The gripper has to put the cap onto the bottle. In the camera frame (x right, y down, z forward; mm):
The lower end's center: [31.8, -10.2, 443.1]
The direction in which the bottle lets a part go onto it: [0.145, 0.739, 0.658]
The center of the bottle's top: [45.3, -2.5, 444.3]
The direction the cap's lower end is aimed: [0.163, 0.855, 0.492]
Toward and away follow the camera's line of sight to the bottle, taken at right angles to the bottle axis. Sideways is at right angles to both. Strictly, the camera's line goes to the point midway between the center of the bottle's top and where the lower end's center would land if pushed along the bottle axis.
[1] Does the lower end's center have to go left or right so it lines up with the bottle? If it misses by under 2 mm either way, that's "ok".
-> Right
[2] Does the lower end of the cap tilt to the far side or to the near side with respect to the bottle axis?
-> Near side
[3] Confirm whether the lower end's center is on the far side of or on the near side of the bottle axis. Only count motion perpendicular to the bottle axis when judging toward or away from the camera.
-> Far side
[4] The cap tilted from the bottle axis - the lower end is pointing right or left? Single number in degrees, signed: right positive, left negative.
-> +1
